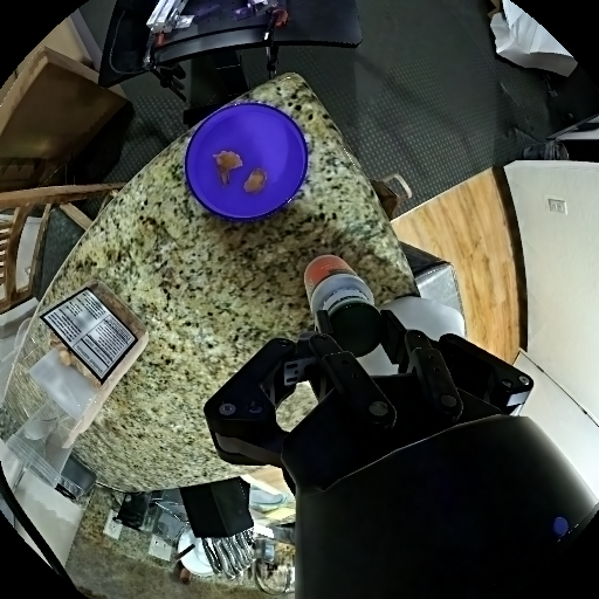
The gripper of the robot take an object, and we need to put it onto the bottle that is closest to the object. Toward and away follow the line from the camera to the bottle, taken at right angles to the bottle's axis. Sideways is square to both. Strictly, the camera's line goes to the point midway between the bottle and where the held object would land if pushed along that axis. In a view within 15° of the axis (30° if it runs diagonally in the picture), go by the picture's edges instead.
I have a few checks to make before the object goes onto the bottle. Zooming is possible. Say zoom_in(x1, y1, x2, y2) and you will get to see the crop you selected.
zoom_in(300, 250, 420, 370)
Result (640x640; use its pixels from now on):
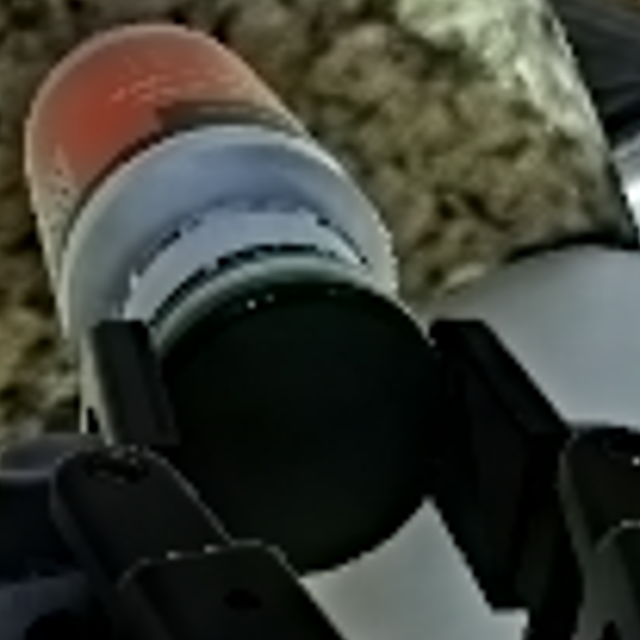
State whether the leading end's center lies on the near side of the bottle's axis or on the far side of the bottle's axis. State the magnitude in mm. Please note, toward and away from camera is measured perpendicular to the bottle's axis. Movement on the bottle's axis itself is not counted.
near side, 0.3 mm
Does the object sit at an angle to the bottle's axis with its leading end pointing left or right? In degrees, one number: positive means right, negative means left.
1
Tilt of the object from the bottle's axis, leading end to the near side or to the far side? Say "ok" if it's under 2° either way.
far side
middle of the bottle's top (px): (270, 375)
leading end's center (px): (279, 395)
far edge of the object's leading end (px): (338, 512)
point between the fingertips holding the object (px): (280, 384)
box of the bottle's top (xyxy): [131, 244, 403, 494]
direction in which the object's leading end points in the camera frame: [0.01, -0.30, 0.95]
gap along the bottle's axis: 6.0 mm
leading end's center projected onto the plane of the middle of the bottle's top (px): (268, 374)
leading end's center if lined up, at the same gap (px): (281, 397)
